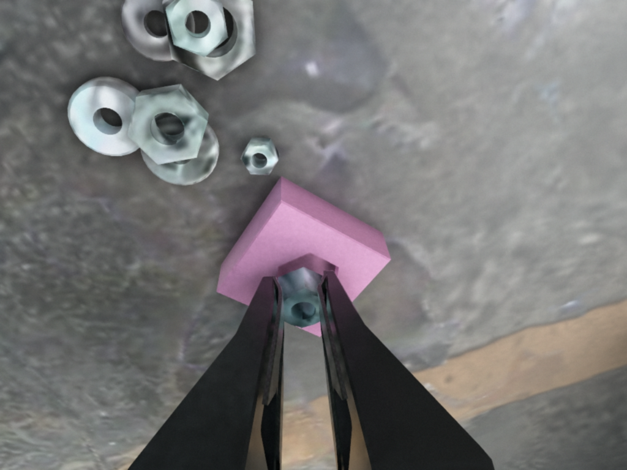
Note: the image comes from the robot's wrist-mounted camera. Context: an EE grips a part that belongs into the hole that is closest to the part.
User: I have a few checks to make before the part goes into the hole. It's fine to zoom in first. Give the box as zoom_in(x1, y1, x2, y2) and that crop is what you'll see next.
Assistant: zoom_in(240, 220, 370, 350)
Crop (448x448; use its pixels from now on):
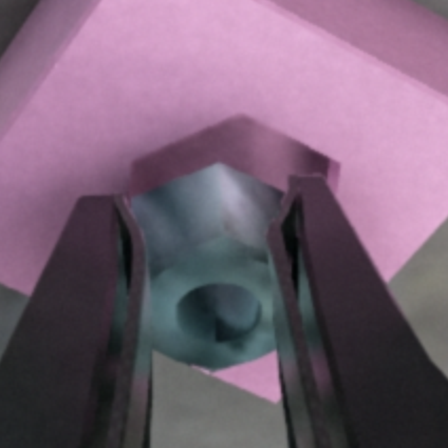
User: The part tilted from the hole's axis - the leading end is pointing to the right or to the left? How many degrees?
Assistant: 0°
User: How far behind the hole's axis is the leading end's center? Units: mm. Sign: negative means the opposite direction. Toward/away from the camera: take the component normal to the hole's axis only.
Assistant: -0.1
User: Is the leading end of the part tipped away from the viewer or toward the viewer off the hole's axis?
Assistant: toward
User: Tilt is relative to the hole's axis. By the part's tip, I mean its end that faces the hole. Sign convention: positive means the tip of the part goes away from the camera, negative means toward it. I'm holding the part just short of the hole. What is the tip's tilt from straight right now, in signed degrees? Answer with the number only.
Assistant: -5
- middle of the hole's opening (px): (232, 210)
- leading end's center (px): (213, 227)
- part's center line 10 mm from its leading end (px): (218, 304)
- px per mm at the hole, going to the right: 10.3
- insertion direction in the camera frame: [-0.05, -0.55, 0.83]
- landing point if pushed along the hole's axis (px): (212, 210)
